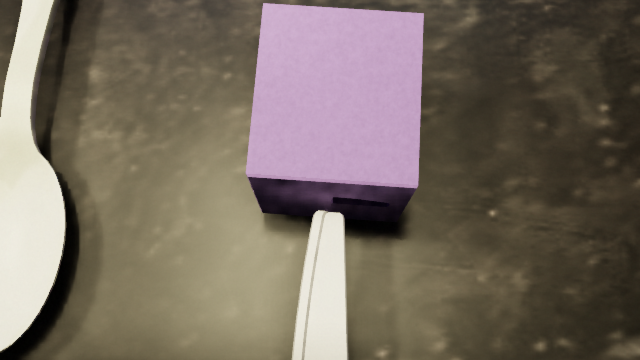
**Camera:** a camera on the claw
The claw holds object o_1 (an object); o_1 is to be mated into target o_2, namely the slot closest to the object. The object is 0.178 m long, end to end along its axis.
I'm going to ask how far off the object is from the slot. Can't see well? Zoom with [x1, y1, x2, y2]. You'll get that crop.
[170, 150, 380, 360]
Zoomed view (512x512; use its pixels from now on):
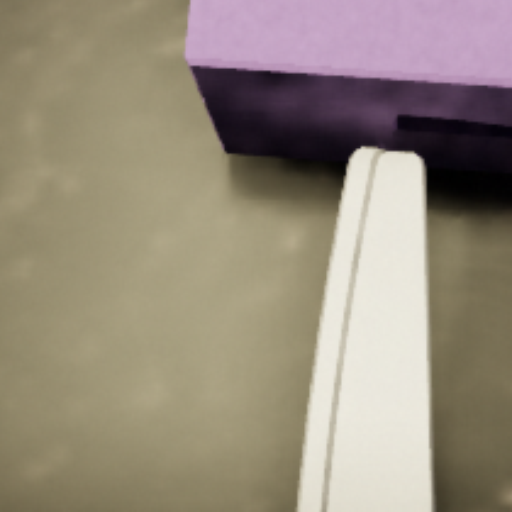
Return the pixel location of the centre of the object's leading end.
(387, 152)
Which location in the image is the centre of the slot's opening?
(464, 127)
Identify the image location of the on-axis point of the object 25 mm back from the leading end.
(368, 424)
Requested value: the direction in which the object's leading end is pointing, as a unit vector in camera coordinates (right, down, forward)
[0.07, -0.96, 0.26]
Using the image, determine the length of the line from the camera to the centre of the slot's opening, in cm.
14.8 cm
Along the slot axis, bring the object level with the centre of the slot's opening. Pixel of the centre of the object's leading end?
(389, 125)
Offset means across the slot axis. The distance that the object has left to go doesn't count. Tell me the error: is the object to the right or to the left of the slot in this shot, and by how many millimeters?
To the left, 7.0 millimeters
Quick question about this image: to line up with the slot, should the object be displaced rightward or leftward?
It should be displaced rightward.
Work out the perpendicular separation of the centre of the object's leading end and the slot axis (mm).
7.1 mm
